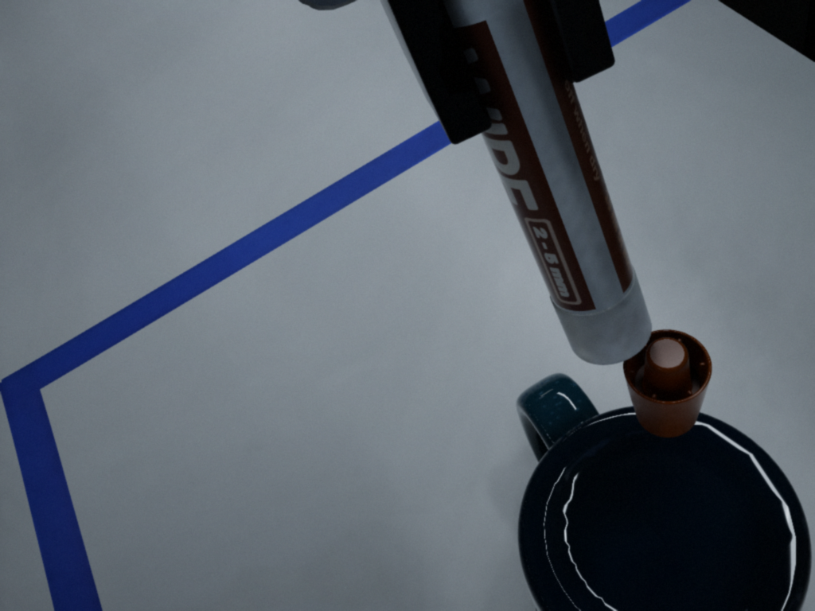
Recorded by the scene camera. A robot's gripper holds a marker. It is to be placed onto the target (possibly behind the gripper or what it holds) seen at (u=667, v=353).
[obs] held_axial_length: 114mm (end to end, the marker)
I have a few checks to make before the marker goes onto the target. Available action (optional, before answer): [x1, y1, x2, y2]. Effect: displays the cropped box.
[500, 240, 710, 450]
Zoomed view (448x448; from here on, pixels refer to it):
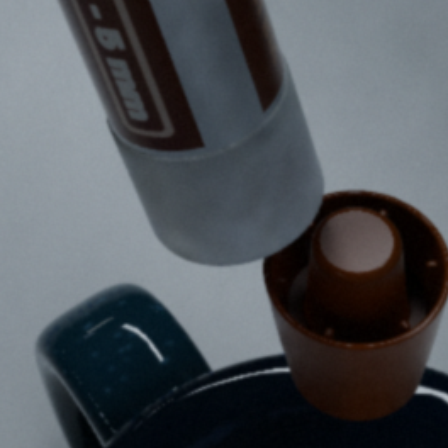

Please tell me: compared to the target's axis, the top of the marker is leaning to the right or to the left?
left

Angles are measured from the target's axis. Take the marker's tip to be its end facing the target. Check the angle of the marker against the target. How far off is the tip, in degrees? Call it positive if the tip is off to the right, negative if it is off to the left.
+10°

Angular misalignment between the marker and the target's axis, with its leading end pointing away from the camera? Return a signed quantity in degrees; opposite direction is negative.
-11

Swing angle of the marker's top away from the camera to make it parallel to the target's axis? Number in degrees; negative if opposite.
-11

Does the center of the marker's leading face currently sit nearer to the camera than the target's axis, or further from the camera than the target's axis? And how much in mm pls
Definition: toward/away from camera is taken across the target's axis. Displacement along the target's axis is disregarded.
further, 3 mm

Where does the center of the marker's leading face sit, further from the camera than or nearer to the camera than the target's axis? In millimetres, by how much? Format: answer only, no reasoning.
further, 3 mm

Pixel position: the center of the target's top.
x=356, y=241

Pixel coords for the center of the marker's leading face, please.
x=235, y=199

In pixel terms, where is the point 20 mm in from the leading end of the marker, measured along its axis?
x=184, y=62

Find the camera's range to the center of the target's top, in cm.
18.5 cm

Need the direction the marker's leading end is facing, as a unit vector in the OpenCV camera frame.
[0.40, 0.67, 0.63]

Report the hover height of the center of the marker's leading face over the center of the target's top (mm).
4 mm

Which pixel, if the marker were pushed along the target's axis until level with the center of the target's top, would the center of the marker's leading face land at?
x=237, y=217

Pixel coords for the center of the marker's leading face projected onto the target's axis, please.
x=356, y=222
